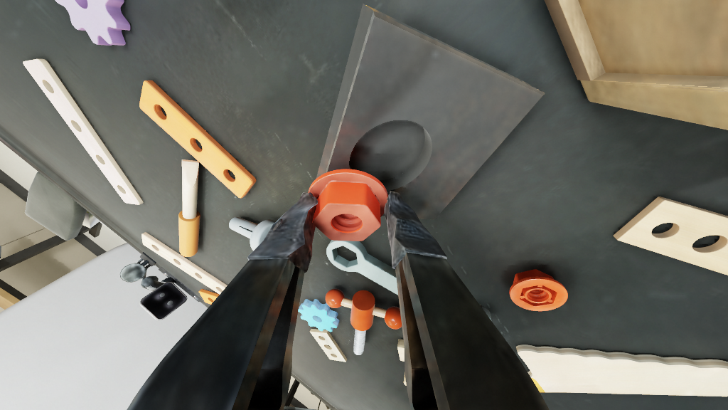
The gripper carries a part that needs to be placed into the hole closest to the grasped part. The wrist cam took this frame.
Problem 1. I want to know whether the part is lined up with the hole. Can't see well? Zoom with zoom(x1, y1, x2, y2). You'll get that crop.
zoom(200, 10, 520, 330)
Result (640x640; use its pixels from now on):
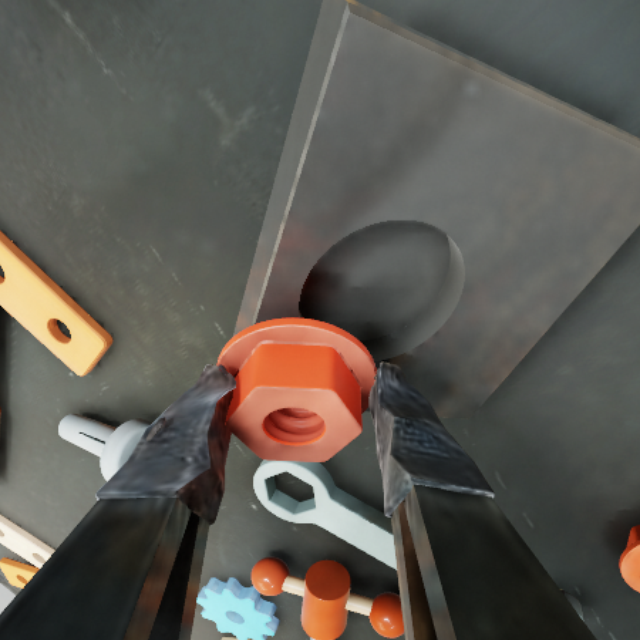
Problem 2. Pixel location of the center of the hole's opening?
[383, 301]
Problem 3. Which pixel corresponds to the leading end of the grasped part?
[297, 378]
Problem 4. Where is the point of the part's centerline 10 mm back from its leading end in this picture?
[295, 414]
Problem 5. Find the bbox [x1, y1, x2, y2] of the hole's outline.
[298, 219, 464, 362]
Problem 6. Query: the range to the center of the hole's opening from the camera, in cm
10.0 cm
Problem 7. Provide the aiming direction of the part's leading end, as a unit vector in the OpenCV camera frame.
[0.00, -0.75, 0.66]
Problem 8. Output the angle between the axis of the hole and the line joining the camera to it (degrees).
41.6
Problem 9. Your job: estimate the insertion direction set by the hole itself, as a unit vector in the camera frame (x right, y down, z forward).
[-0.21, -0.73, 0.65]
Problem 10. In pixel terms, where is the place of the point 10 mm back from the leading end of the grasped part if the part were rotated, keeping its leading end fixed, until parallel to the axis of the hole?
[305, 413]
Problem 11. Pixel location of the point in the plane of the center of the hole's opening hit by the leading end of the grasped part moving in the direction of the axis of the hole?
[290, 347]
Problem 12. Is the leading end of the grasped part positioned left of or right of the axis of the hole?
Left
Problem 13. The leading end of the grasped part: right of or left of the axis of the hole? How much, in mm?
23 mm left
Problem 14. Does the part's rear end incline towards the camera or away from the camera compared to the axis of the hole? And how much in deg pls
3.3 degrees towards
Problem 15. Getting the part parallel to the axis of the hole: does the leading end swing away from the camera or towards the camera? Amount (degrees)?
3.3 degrees towards
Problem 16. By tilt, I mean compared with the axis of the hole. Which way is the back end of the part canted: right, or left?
It's canted left.
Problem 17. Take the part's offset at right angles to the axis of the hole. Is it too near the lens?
No
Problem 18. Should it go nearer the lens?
Yes
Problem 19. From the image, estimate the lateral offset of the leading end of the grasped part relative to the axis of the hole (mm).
24
